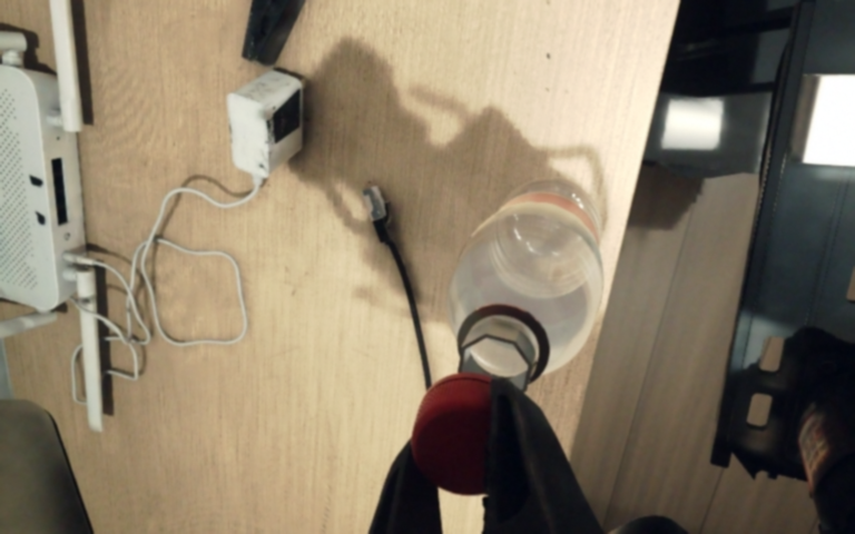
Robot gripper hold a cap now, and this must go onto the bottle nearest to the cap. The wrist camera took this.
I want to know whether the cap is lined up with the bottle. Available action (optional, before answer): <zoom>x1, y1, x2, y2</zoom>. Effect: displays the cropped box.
<zoom>350, 270, 590, 510</zoom>
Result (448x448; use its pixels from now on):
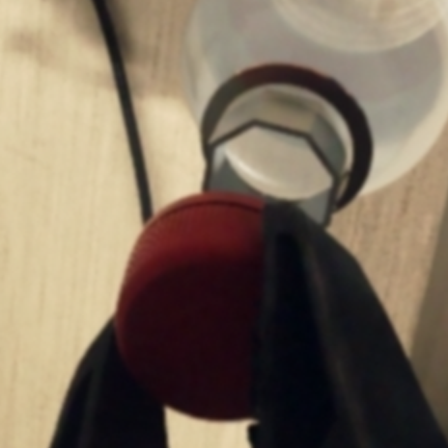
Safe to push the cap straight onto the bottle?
No. Tilt the cap's rear end 6 degrees left and 3 degrees farther from the camera, pivoting on its leading end. Shift the cap 0.4 cm closer to the camera. Then slide it straight on.
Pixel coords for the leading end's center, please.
[225, 278]
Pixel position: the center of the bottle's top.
[268, 184]
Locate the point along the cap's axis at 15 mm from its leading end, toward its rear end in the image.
[214, 335]
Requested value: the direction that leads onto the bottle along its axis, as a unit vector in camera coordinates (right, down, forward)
[0.29, -0.31, 0.90]
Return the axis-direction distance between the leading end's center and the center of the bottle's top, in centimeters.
2.5 cm
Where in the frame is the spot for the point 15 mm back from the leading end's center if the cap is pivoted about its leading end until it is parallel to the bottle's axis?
[202, 336]
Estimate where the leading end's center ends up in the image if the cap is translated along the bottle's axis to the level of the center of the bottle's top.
[257, 201]
